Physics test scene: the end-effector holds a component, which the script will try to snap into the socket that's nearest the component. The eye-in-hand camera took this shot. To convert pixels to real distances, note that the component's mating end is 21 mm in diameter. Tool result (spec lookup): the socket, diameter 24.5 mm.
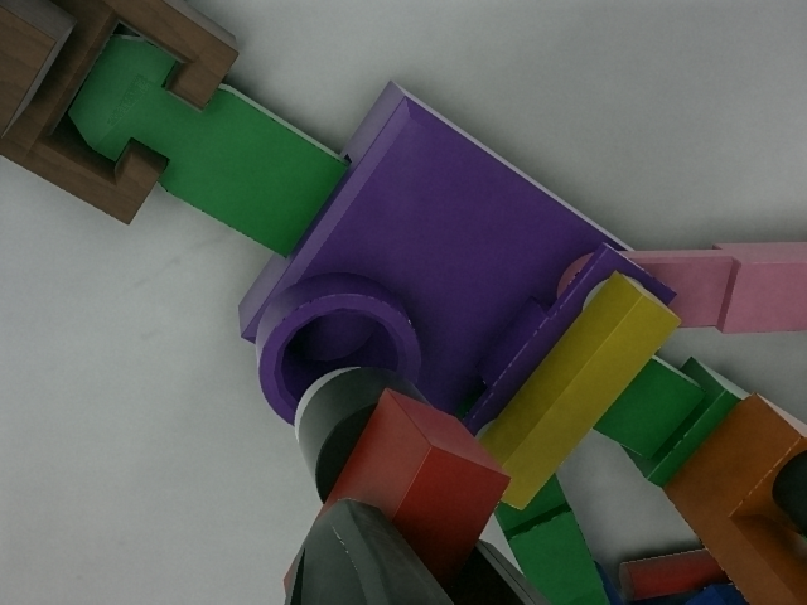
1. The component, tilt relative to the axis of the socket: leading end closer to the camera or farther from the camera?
farther
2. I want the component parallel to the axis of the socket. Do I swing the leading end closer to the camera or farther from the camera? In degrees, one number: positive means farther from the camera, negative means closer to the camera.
-9
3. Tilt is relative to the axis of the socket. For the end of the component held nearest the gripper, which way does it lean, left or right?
right
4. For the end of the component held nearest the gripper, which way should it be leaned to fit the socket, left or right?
left
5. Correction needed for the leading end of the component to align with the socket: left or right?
right
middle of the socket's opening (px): (341, 368)
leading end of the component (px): (347, 415)
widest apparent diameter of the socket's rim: 129 px
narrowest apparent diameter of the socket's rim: 108 px
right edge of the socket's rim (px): (403, 350)
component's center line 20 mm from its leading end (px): (374, 460)
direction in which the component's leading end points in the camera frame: [-0.29, -0.25, 0.92]
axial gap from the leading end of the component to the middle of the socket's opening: 16 mm
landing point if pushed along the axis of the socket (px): (335, 372)
